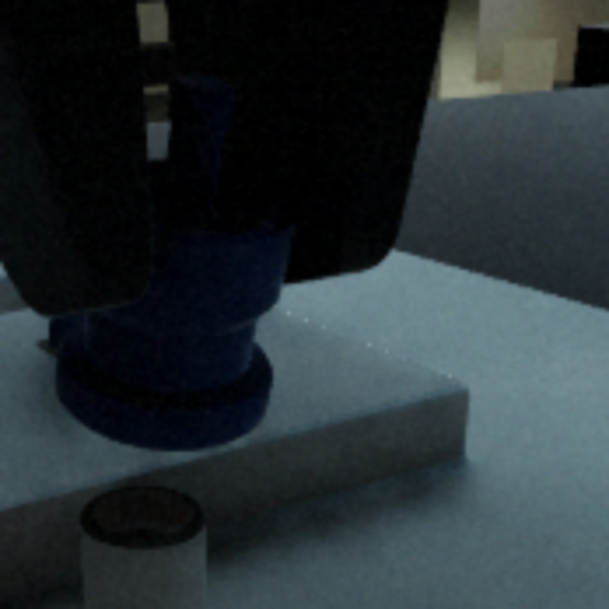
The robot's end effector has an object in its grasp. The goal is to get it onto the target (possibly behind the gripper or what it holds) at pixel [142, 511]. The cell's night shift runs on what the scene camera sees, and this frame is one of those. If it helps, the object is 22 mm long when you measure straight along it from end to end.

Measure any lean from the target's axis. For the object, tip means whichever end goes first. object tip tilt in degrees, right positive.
-7
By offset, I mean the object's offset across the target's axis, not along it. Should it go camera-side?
Yes.
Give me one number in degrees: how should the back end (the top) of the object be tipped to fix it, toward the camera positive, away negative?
-9°
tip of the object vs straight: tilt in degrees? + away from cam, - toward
+9°
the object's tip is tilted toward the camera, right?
no
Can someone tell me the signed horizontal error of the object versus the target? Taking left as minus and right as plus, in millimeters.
+1.3 mm
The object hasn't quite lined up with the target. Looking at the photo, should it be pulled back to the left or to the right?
It should be pulled back to the left.
